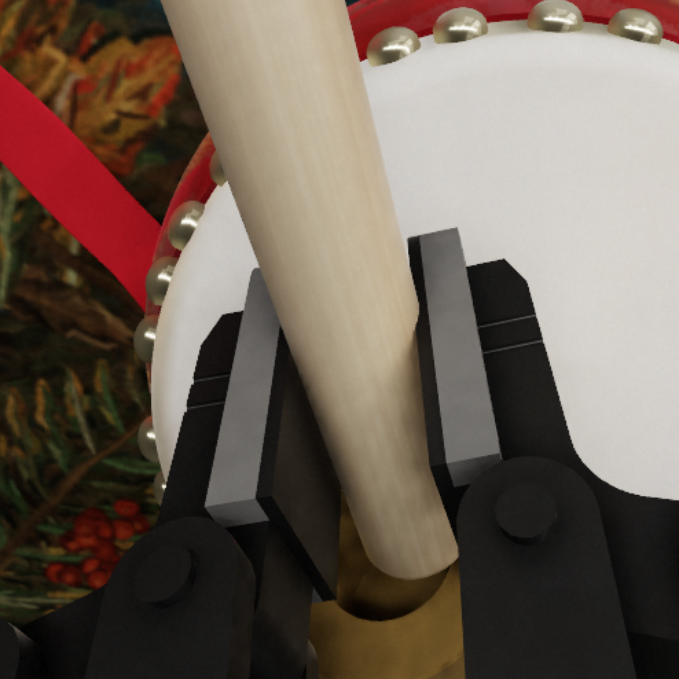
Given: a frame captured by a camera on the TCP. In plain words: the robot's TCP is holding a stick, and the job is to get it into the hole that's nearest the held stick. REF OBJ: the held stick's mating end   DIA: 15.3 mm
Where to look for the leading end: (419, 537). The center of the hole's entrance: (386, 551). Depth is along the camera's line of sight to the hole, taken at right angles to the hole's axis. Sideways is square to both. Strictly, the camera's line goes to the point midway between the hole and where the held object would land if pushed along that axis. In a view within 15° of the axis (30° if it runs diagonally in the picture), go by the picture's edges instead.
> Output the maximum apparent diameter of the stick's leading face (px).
109 px
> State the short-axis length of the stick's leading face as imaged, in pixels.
85 px
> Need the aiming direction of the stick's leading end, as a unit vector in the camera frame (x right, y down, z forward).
[0.20, 0.86, 0.47]
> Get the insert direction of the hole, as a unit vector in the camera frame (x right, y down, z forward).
[0.18, 0.73, 0.66]
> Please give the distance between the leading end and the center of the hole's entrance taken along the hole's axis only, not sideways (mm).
2.6 mm
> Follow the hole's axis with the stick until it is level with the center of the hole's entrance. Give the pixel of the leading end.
(423, 546)
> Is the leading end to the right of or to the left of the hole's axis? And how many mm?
Right, 4.9 mm
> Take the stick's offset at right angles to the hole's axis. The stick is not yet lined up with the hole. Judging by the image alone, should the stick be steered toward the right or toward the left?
Toward the left
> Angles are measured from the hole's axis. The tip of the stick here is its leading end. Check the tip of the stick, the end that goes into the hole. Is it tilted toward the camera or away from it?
Toward the camera
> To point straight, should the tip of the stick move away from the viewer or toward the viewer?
away
